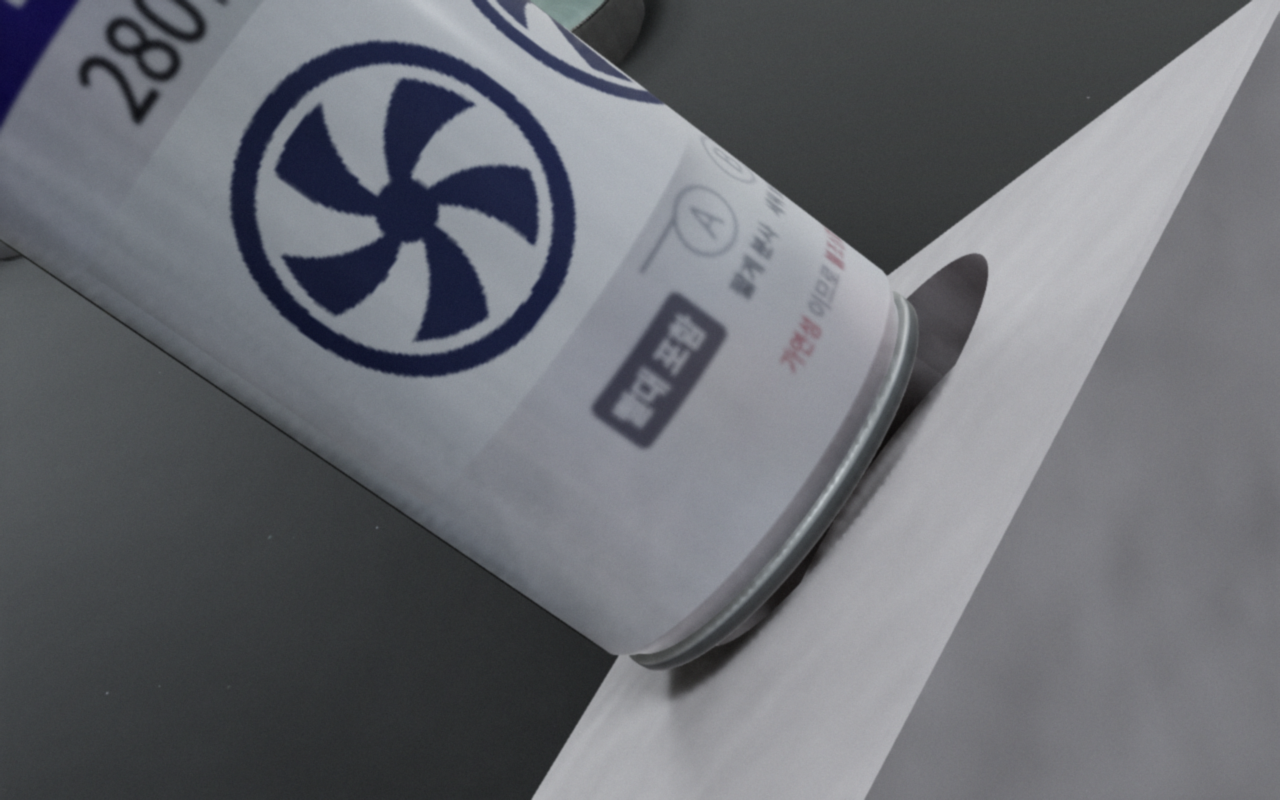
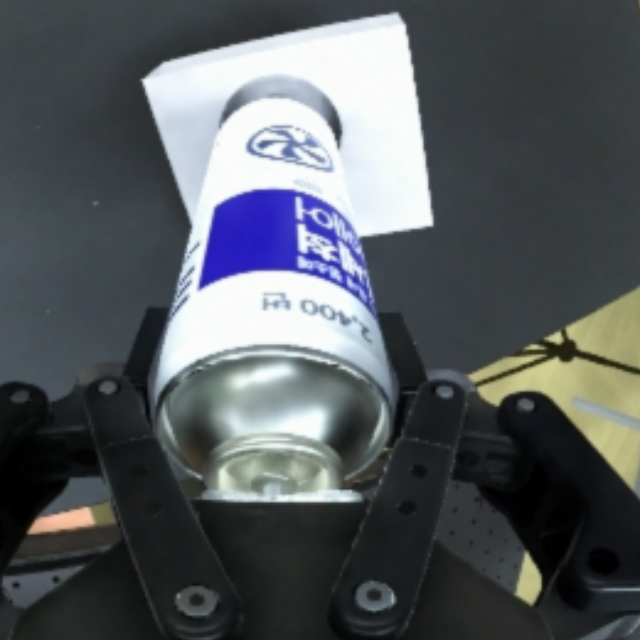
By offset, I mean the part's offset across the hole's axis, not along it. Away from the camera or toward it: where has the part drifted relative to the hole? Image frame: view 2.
Away from it

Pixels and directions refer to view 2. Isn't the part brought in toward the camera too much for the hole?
No

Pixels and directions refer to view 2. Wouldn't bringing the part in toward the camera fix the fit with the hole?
Yes

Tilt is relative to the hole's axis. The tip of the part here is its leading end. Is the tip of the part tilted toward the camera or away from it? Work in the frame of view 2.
away

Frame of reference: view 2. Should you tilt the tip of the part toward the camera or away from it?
toward

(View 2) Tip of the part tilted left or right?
Left
